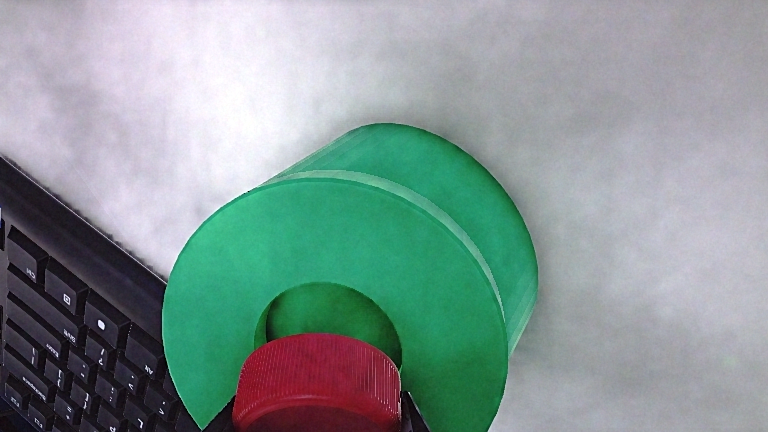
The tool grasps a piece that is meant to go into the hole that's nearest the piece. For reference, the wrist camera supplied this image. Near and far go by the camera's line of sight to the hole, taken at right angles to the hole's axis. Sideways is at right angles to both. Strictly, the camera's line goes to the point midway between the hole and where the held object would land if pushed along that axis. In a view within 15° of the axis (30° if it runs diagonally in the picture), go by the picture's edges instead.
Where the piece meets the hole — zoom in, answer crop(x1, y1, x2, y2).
crop(140, 112, 460, 432)
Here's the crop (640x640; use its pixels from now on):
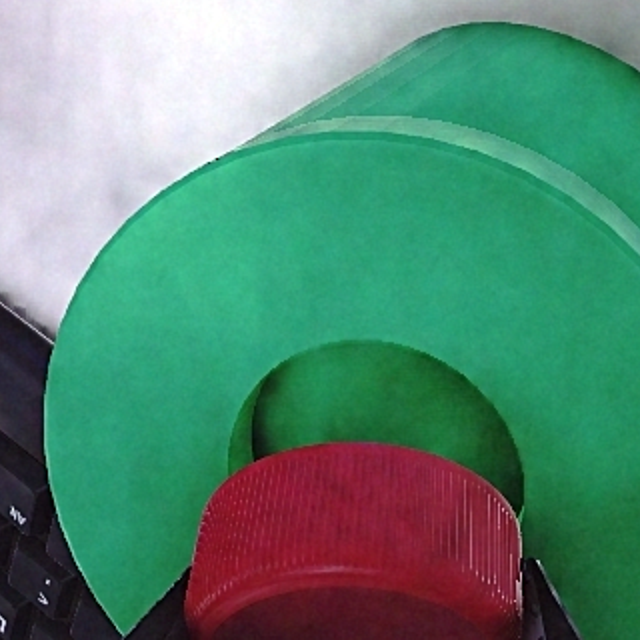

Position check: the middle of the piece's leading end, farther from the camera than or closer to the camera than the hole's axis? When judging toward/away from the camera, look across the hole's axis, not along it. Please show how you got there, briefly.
Leading end at (361, 542), hole at (373, 482)
Gap along the axis ≈ 14.4 mm
Pushed straight in, it lands at (396, 471)
Its miss has a component of 20.0 px closer to the camera
Scale that way ≈ 8.05 px/mm
Offset = 20.0 / 8.05 = 2.5 mm
So: Closer

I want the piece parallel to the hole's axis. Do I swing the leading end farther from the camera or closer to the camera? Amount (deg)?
Farther, 20 degrees

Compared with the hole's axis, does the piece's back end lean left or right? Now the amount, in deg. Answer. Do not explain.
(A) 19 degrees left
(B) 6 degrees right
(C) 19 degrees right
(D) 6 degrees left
C
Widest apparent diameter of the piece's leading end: 320 px
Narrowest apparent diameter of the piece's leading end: 183 px
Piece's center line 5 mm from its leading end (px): (357, 589)
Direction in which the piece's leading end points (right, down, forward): [-0.01, -0.64, 0.77]
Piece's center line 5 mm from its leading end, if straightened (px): (347, 571)
